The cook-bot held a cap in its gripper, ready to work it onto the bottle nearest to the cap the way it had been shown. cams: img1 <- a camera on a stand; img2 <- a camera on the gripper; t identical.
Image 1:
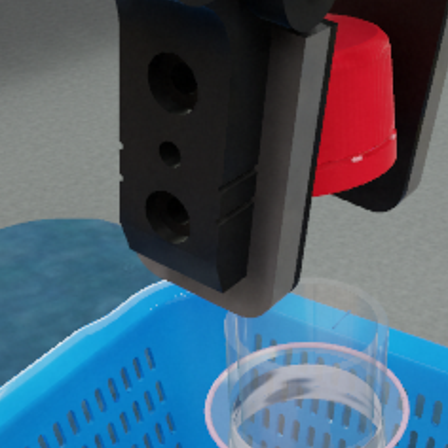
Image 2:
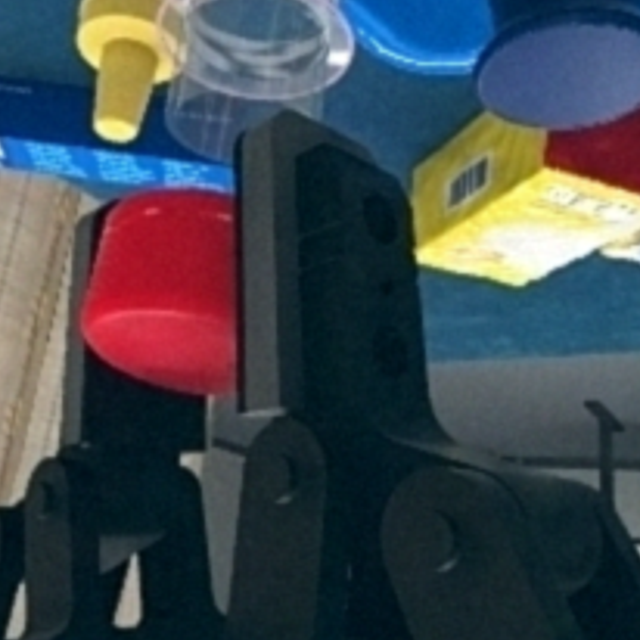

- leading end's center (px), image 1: (286, 160)
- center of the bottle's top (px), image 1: (306, 322)
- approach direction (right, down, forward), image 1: [-0.01, 0.78, 0.63]
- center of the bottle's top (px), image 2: (242, 129)
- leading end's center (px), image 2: (211, 250)
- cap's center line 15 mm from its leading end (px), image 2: (191, 344)
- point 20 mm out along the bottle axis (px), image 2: (225, 244)
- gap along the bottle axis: 2.4 cm
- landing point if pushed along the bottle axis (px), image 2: (233, 106)
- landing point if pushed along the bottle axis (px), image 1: (289, 300)

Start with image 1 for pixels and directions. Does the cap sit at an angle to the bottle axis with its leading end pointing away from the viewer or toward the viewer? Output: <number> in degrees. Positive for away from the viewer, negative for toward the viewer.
-8

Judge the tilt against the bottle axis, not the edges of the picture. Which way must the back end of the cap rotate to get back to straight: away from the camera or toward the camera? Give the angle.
Toward the camera, 8°

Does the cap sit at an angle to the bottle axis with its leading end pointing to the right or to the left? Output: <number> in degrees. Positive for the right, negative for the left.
4

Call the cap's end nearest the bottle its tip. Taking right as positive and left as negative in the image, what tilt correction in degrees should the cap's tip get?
-4°

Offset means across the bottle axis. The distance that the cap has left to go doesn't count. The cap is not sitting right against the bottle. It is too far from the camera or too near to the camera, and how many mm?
Too far from the camera, by 6 mm.

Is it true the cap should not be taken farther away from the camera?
Yes

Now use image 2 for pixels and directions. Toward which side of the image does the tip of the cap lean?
Right

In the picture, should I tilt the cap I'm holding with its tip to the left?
Yes
